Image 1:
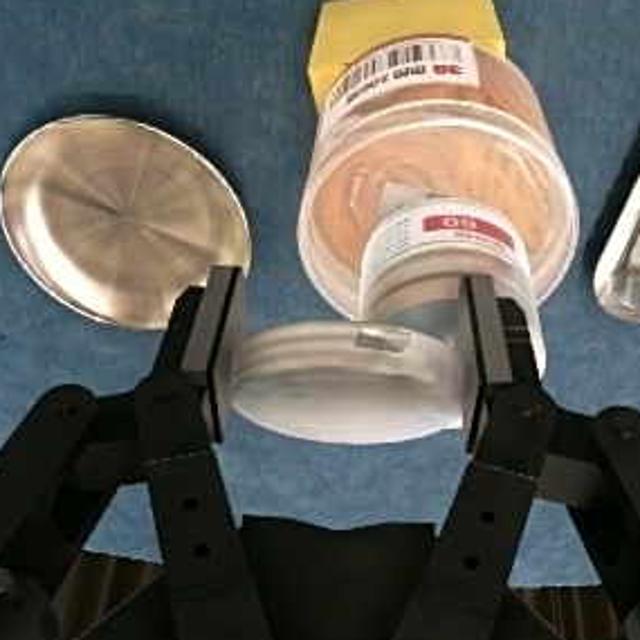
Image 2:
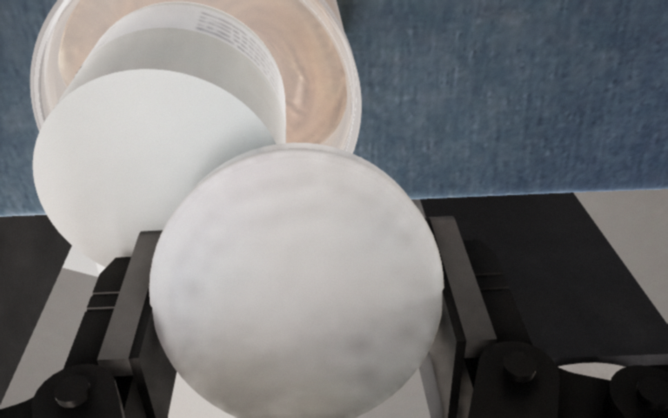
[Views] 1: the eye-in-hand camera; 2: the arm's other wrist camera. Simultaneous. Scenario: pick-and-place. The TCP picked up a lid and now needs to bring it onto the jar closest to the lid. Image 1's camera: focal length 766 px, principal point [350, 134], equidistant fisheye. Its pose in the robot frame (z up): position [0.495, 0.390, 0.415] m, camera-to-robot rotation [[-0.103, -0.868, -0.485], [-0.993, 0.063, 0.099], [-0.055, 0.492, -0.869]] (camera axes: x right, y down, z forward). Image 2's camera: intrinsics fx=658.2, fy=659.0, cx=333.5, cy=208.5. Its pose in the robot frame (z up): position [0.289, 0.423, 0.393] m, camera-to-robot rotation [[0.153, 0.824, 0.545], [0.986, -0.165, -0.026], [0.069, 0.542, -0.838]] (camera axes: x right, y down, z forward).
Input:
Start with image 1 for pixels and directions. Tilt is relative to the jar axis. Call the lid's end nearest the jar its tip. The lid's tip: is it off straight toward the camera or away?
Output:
Toward, by 21°.
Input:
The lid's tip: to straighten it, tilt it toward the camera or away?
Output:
Away, by 21°.
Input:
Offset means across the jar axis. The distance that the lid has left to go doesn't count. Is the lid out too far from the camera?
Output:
No
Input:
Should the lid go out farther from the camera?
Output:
Yes
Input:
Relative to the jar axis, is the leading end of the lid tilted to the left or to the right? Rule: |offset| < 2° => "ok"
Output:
ok
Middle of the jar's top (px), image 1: [451, 369]
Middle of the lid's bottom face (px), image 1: [348, 368]
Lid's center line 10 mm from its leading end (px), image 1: [346, 409]
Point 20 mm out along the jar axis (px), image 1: [454, 430]
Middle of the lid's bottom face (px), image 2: [298, 278]
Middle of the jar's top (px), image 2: [162, 187]
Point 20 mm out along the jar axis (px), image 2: [144, 247]
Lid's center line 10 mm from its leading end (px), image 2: [298, 296]
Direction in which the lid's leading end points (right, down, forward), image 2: [-0.04, -0.21, 0.98]
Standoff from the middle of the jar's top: 14.0 mm
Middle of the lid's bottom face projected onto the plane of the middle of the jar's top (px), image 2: [297, 236]
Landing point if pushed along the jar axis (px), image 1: [351, 326]
